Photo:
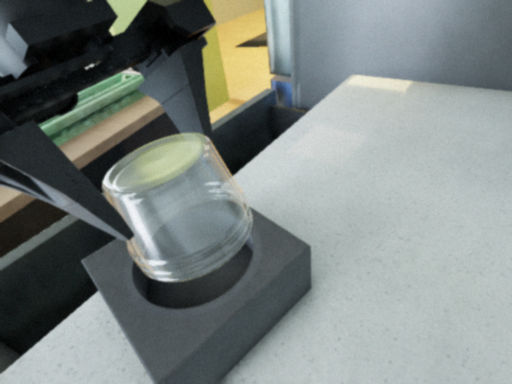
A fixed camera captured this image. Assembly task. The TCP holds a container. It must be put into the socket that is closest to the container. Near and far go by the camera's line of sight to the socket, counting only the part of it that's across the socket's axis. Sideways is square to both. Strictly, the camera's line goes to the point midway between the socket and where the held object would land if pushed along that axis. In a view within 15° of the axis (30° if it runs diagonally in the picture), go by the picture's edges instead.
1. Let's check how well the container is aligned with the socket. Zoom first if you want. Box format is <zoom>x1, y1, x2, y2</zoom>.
<zoom>70, 110, 330, 370</zoom>
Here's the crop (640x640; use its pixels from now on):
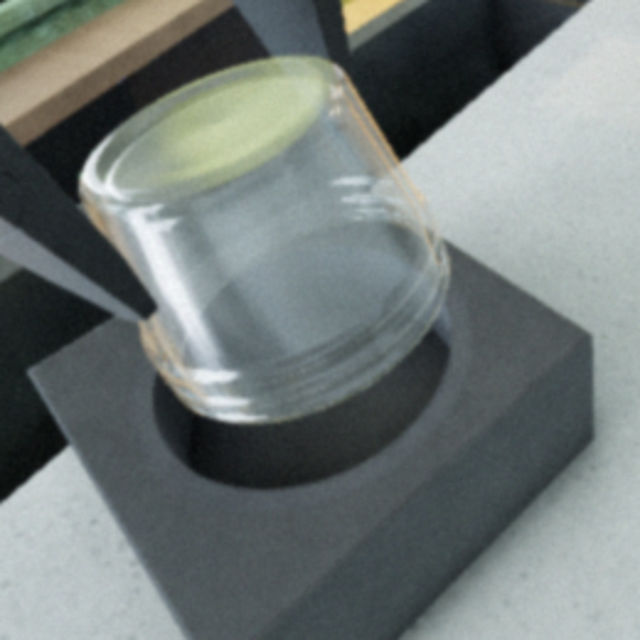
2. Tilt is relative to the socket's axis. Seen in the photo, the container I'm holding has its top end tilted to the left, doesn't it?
Yes
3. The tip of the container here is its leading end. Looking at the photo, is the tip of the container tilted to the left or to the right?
To the right.
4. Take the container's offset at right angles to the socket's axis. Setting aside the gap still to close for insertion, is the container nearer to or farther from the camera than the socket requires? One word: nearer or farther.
farther
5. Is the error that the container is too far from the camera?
Yes
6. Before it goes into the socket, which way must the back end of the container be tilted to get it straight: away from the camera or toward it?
The back end must be tilted 8° toward the camera.
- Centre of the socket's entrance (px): x=303, y=349
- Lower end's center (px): x=311, y=307
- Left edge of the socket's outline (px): x=153, y=412
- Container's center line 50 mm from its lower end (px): x=235, y=164
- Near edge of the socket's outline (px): x=347, y=470
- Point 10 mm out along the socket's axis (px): x=294, y=326
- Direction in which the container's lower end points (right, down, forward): [0.28, 0.79, 0.54]
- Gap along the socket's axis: 0.0084 m
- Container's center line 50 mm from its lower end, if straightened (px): x=260, y=169
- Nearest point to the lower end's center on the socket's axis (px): x=295, y=330
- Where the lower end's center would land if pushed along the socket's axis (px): x=319, y=326
